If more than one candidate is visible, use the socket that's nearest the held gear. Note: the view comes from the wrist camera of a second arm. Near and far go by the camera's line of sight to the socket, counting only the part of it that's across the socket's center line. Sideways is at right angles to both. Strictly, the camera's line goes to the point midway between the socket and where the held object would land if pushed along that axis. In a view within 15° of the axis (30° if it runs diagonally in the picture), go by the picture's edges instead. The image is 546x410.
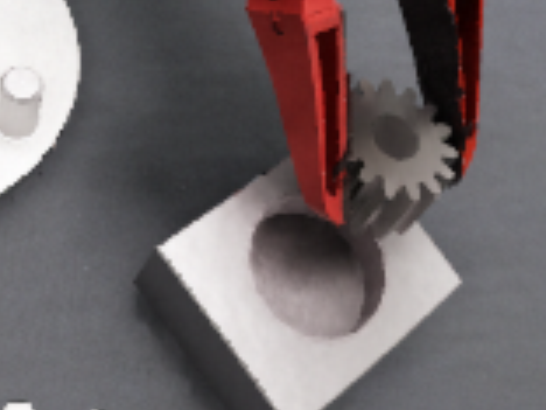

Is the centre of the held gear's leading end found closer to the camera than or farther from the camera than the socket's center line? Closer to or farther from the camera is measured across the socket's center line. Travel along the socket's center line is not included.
farther

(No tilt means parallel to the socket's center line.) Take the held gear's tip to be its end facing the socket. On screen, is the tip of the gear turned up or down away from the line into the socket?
down

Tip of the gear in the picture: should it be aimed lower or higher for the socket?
higher
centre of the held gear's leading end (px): (363, 180)
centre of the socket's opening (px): (319, 264)
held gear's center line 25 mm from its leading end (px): (394, 137)
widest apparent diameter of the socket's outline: 151 px
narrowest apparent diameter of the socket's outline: 128 px
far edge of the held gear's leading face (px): (400, 146)
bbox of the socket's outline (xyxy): [249, 194, 385, 339]
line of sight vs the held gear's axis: 39 degrees
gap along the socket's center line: 10.2 mm
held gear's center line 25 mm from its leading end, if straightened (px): (399, 144)
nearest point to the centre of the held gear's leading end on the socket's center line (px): (333, 253)
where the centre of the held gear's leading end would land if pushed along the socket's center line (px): (350, 193)
